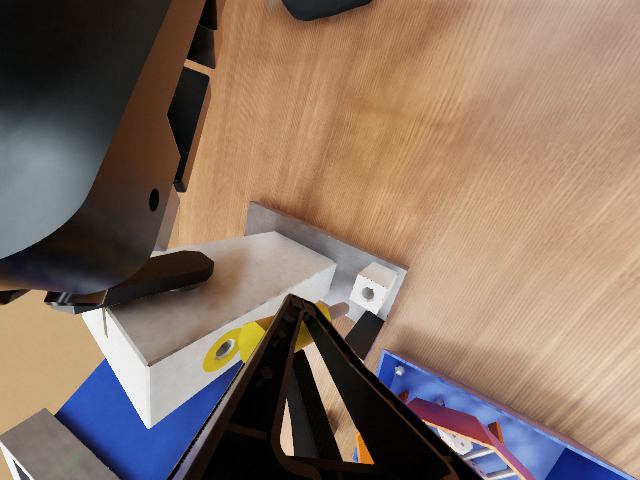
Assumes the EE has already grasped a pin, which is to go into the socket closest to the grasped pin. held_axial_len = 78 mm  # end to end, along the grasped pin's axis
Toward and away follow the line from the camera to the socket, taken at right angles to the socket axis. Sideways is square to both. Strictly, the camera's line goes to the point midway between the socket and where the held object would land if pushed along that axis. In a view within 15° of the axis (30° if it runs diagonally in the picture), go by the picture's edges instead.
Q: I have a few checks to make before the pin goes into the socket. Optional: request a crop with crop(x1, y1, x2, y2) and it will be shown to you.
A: crop(310, 270, 410, 370)
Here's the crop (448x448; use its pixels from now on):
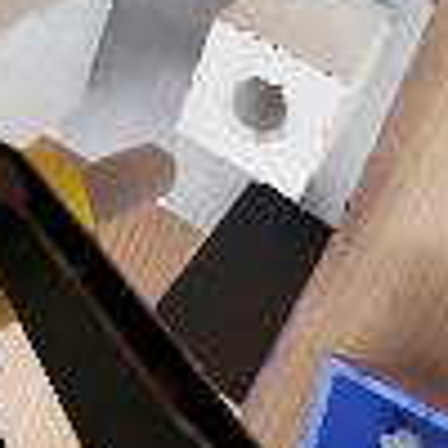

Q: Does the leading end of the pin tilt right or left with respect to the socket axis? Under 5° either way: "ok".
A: right

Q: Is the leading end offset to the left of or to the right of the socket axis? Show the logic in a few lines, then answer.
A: Leading end at (165, 164), socket at (255, 108)
Gap along the axis ≈ 28.2 mm
Pushed straight in, it lands at (231, 96)
Its miss has a component of 25.5 px left
Scale that way ≈ 6.09 px/mm
Offset = 25.5 / 6.09 = 4.2 mm
=> left

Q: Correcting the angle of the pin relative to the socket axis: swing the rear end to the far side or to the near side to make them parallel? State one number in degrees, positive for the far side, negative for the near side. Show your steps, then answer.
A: Leading end at (165, 164)
20 mm back along its center line: (100, 191)
If it were straight, that would be at (101, 229)
The difference has a component of 22.0 px to the near side
At about 6.0 px/mm, that's 22.0 / 6.0 = 3.7 mm
Its rear end leans asin(3.7 / 20) = 11° that way, so its leading end points to the far side
=> 11

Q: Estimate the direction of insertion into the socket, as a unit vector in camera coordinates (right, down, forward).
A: [0.52, -0.15, 0.84]

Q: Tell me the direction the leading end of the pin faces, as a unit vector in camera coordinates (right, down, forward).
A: [0.53, 0.10, 0.84]

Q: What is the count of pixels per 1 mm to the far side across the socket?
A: 5.1

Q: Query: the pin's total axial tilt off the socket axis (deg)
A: 14
